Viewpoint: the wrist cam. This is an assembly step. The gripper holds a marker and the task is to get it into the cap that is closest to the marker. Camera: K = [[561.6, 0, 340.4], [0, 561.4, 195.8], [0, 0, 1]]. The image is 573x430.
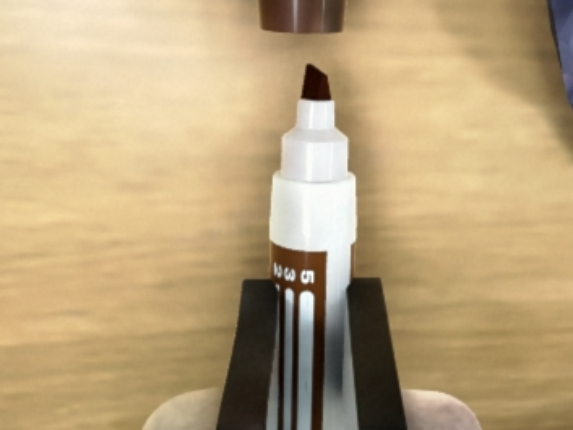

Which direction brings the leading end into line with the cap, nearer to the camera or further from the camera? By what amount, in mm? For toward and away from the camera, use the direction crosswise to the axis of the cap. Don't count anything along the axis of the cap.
Can't tell exactly from this view: probably between 11 mm nearer and 6 mm further. I'd look again from closer, or from another side.
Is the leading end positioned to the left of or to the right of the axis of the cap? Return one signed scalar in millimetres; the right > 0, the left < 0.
2
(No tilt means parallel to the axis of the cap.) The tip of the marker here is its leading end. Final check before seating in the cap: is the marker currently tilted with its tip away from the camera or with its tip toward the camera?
It is tilted with its tip 6° away from the camera.
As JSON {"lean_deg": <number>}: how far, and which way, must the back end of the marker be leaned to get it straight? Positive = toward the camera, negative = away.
{"lean_deg": -6}
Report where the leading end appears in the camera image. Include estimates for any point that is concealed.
[315, 63]
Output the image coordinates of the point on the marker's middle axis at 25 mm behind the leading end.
[312, 196]
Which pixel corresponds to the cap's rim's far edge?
[302, 27]
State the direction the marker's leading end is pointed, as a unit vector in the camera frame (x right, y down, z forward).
[0.03, -0.97, -0.25]
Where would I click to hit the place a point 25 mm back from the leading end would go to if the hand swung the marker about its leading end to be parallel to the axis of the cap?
[312, 192]
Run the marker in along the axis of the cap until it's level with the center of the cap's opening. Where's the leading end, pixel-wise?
[315, 31]
